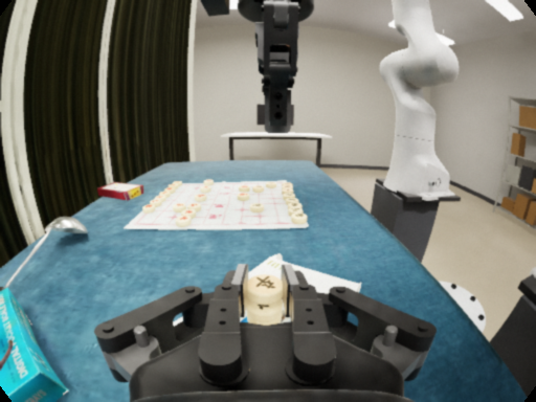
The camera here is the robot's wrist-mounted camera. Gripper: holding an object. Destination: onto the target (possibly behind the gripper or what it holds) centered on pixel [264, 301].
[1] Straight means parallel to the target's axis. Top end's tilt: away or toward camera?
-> away
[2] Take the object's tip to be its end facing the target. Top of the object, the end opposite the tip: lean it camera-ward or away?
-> Camera-ward
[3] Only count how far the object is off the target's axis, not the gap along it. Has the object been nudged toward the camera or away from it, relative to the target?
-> Away from it
